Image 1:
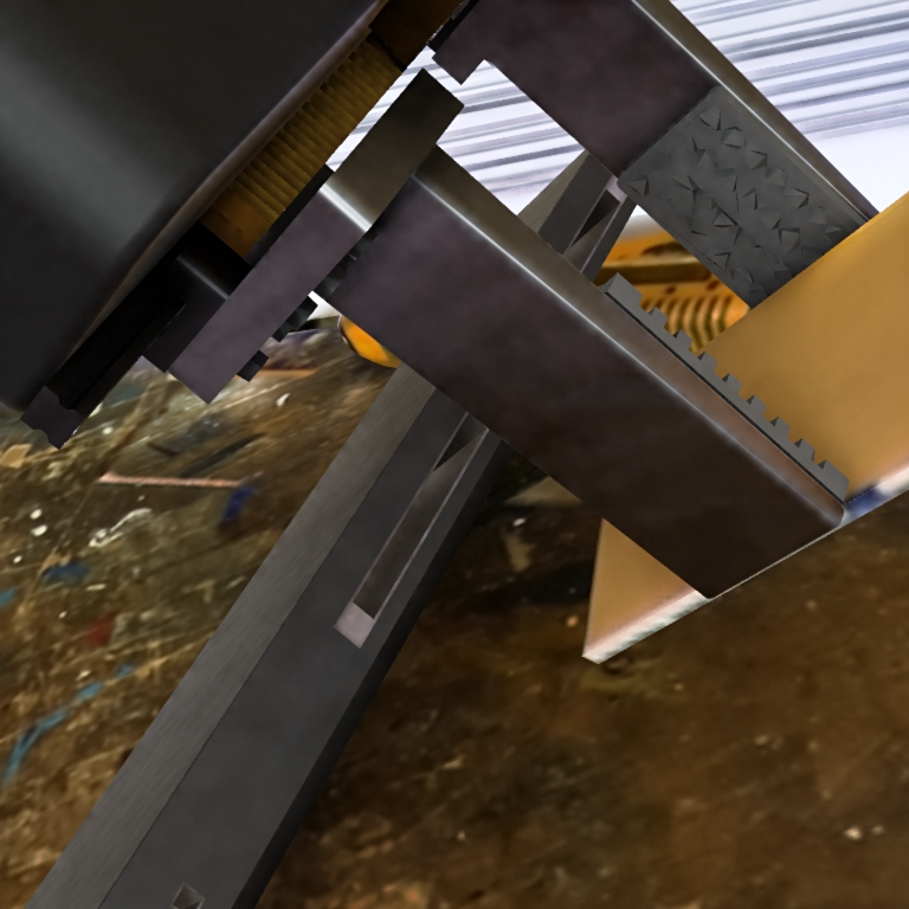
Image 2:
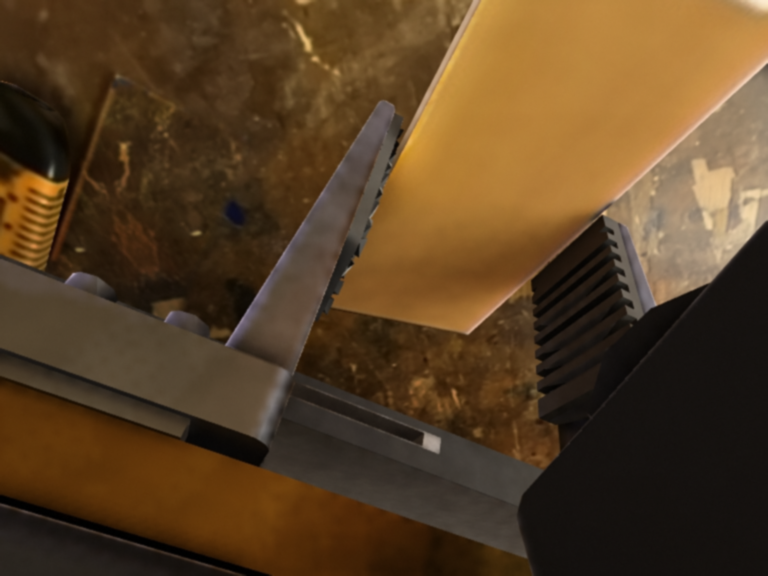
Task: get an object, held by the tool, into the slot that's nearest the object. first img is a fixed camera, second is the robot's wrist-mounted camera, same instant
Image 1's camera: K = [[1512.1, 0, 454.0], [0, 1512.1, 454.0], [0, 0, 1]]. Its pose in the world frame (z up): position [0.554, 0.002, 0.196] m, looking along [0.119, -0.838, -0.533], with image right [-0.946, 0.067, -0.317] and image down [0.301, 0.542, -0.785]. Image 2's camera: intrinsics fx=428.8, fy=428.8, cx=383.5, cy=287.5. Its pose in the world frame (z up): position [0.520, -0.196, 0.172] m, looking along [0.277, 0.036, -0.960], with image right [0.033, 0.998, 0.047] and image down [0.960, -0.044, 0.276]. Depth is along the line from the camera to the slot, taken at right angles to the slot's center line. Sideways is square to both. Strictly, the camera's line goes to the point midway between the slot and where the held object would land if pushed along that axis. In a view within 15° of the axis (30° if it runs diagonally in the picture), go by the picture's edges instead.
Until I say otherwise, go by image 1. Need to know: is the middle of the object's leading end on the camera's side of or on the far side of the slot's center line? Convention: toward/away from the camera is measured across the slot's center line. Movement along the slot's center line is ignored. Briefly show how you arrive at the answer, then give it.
Image 1: leading end at [605, 532], slot at [424, 509]
Image 2: leading end at [398, 318], slot at [352, 411]
Let g be the gap along the axis, d the offset away from image 1's camera, and s the offset downward in image 1
s ≈ 19.9 mm
In image 1 it looks 20.0 mm out along the axis: 0.68 g + 0.73 d - 0.04 s = 20.0
In image 2 it looks -8.3 mm across the axis (right is positive): -0.99 d - 0.1 s = -8.3
Solving: g = 23.7 mm, d = 6.4 mm
Answer: Far side

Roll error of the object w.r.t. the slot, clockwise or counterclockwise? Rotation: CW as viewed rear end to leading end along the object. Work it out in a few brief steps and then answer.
Across its leading end, its midline runs from [598, 528] to [613, 536]
Matched to the slot, that would run from [598, 526] to [612, 538]
So it's rolled about 15° counterclockwise
Answer: Counterclockwise

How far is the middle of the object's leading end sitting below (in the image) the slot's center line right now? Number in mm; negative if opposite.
+19.9

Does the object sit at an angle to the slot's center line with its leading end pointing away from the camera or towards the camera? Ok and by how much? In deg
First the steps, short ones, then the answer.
Leading end at [605, 532]
50 mm back along its center line: [837, 378]
If it were straight, that would be at [840, 377]
The difference has a component of 2.2 px towards the camera
At about 4.08 px/mm, that's 2.2 / 4.08 = 0.5 mm
Its rear end leans asin(0.5 / 50) = 1° that way, so its leading end points away from the camera
Answer: Away, 1 deg
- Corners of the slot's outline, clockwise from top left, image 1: [469, 412], [486, 428], [373, 619], [352, 602]
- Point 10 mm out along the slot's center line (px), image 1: [458, 482]
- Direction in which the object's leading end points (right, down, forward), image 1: [-0.54, 0.44, 0.71]
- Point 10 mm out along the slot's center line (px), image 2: [363, 398]
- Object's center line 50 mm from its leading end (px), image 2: [497, 194]
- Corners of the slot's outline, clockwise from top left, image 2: [279, 376], [424, 433], [422, 446], [273, 388]
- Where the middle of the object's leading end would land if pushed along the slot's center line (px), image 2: [369, 355]
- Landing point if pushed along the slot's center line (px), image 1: [516, 590]
